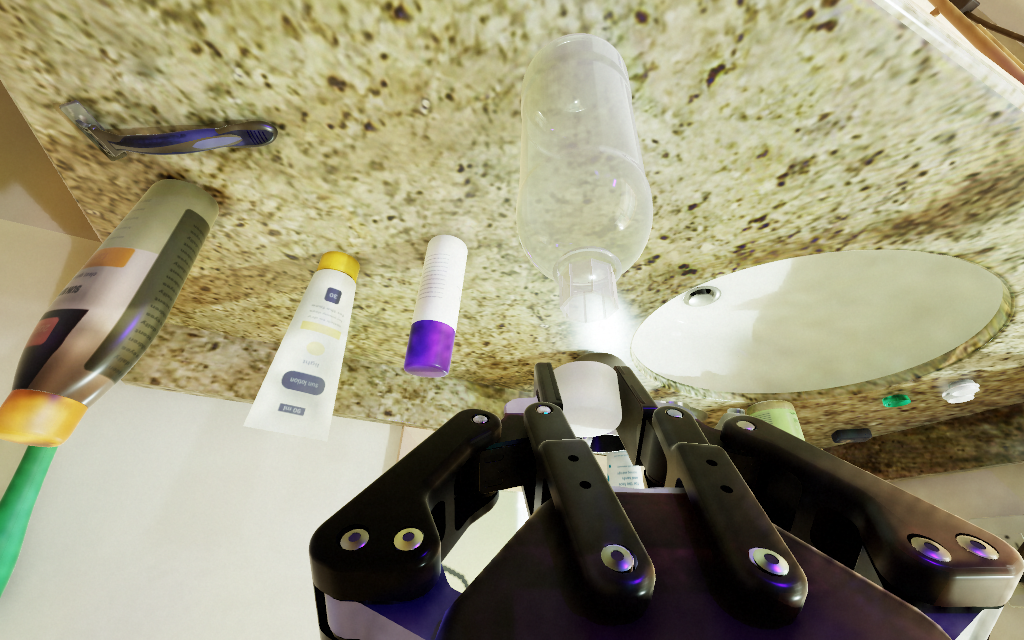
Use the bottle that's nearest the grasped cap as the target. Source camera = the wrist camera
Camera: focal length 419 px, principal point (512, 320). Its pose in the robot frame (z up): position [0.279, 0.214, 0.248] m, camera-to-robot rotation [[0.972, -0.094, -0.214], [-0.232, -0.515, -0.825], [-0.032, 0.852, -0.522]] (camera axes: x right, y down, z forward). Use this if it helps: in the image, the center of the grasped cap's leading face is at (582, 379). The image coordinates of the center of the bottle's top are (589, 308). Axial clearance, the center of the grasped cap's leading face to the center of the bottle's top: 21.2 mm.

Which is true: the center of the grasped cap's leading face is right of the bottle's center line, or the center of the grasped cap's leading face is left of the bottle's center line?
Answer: left

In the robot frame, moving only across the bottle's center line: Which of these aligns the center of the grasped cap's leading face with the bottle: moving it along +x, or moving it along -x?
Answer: +x

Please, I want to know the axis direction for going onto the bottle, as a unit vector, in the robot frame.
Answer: [0.00, 0.00, -1.00]

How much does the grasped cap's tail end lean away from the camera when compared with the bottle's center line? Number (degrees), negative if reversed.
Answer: -7

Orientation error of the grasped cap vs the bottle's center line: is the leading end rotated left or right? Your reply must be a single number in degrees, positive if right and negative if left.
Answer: -1

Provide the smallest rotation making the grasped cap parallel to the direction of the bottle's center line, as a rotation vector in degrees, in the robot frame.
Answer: [7, -2, 0]

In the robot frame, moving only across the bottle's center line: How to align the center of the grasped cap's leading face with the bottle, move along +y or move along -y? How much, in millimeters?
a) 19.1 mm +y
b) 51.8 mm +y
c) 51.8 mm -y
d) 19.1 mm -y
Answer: a

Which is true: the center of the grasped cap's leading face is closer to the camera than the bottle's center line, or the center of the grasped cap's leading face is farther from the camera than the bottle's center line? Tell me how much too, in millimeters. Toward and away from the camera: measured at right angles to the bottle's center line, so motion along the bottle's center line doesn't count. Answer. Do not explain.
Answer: farther, 19.4 mm

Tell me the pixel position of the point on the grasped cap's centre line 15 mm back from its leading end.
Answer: (585, 413)

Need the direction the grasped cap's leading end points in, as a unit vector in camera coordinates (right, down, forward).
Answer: [0.03, -0.78, 0.62]

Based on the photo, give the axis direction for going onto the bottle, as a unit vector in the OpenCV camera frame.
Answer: [0.03, -0.85, 0.52]

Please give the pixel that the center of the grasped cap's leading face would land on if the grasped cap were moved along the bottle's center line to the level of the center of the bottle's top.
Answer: (579, 333)
